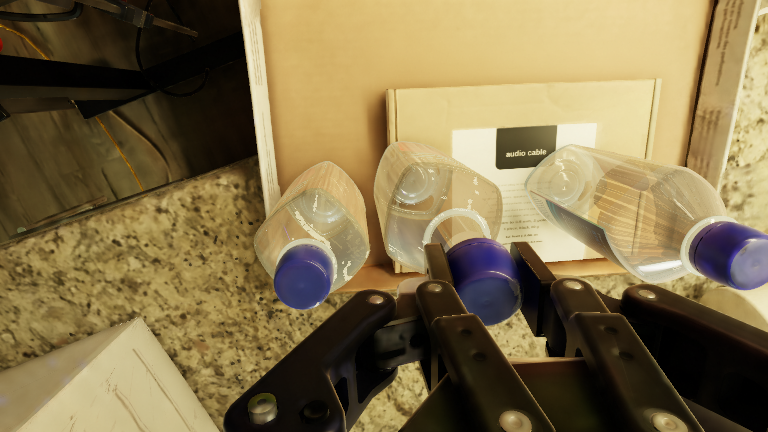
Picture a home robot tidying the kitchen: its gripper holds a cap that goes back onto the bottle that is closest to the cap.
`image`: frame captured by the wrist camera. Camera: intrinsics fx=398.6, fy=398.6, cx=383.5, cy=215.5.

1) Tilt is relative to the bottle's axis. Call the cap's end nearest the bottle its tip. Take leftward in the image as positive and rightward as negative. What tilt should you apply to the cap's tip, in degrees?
4°
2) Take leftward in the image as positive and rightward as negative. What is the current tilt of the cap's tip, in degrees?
-4°
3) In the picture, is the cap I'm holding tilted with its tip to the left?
No
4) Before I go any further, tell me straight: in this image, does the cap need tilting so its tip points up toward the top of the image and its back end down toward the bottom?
No
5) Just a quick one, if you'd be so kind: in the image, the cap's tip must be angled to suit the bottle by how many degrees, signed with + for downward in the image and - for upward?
+15°
